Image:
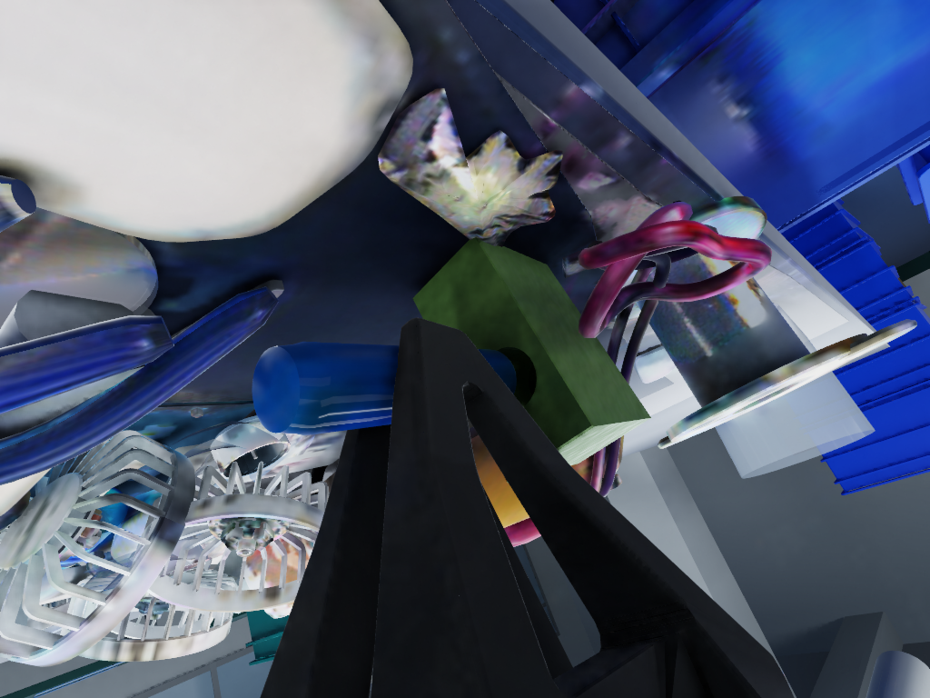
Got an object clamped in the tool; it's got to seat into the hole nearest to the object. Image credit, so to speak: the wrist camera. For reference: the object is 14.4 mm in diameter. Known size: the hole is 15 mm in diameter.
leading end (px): (494, 379)
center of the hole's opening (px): (508, 379)
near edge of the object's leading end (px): (519, 380)
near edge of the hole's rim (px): (536, 379)
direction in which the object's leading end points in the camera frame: [0.62, 0.02, 0.79]
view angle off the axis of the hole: 32°
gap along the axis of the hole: 1 mm
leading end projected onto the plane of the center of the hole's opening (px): (496, 380)

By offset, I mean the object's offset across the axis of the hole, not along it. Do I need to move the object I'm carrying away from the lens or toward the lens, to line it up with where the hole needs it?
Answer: I need to move it toward the lens.

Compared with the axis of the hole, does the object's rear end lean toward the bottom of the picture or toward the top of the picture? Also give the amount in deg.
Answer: 2° down

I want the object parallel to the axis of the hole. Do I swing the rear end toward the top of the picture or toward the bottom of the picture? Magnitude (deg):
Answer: 2° up
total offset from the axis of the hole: 3 mm
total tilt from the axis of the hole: 2°
